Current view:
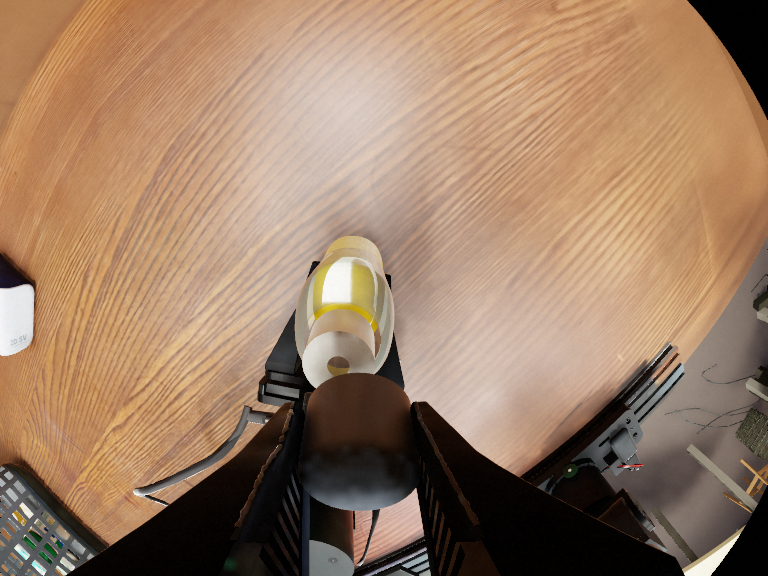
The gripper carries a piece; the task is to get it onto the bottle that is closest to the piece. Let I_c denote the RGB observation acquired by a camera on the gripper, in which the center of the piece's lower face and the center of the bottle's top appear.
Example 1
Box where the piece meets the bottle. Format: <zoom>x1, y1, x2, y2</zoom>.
<zoom>240, 280, 480, 520</zoom>
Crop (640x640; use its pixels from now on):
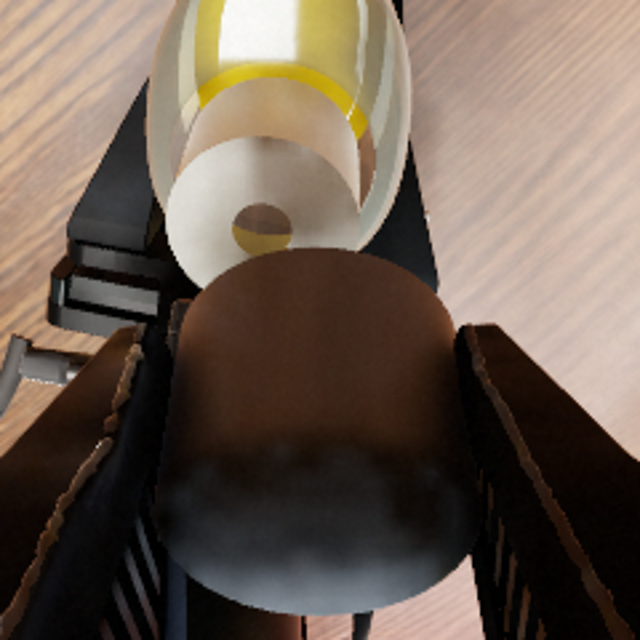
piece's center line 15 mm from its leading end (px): (317, 454)
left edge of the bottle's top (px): (163, 220)
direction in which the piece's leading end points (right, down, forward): [-0.05, -0.38, 0.92]
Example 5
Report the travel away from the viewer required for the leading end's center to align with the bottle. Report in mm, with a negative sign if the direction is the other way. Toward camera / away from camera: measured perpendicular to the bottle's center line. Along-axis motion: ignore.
-5.2
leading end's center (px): (318, 357)
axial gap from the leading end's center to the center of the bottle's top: 21.2 mm
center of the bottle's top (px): (262, 230)
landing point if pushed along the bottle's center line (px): (319, 269)
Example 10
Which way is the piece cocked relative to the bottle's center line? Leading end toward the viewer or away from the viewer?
toward
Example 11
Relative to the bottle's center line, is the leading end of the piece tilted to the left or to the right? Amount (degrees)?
left, 1°
